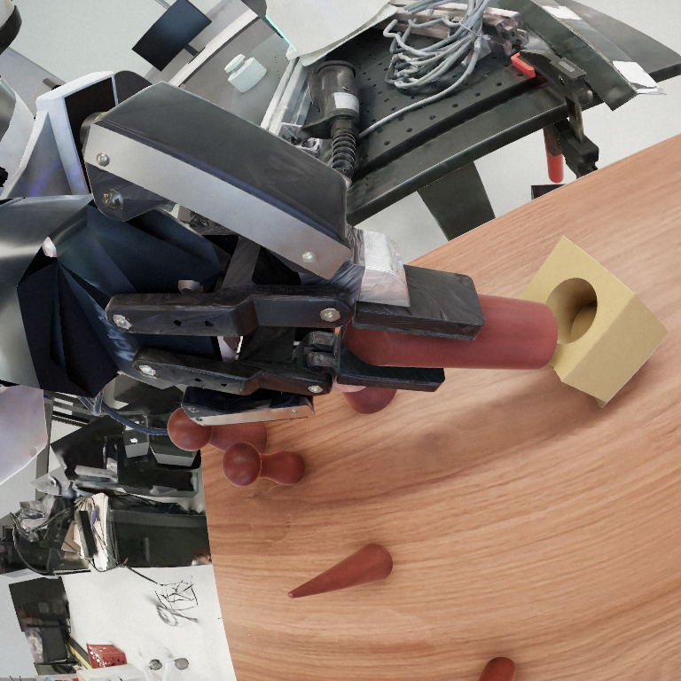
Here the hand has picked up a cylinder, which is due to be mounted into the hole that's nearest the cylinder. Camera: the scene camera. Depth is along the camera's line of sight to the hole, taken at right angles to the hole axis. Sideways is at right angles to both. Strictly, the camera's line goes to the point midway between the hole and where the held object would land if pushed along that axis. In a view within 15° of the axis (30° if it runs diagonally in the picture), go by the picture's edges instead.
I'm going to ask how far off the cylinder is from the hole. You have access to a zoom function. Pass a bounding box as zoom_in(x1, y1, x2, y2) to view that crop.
zoom_in(450, 250, 650, 450)
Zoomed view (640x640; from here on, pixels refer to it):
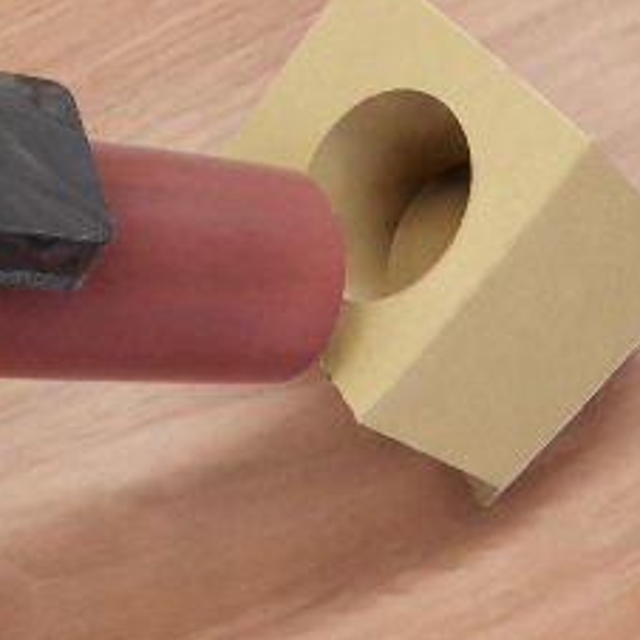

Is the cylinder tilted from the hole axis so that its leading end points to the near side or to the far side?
Near side

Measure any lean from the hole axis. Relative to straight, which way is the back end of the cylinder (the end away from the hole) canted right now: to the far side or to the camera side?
Far side

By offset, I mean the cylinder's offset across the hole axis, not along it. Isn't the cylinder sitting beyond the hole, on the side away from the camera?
Yes

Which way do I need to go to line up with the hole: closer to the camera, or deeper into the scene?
Closer to the camera.

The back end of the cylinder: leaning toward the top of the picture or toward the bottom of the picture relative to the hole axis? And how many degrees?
Down, 17°

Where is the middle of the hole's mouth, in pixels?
[380, 192]

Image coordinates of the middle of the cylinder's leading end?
[273, 274]

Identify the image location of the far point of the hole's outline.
[312, 156]

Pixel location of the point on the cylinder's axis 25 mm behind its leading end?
[110, 261]

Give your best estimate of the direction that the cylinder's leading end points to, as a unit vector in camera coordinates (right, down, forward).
[0.99, 0.05, 0.16]

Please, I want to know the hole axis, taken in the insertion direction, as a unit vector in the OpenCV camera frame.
[0.91, 0.30, 0.29]

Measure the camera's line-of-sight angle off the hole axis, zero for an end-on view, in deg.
41°

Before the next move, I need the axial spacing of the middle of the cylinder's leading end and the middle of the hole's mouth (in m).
0.0070 m

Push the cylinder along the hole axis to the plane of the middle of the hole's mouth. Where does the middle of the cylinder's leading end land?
[306, 292]

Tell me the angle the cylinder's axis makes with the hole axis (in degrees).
17°
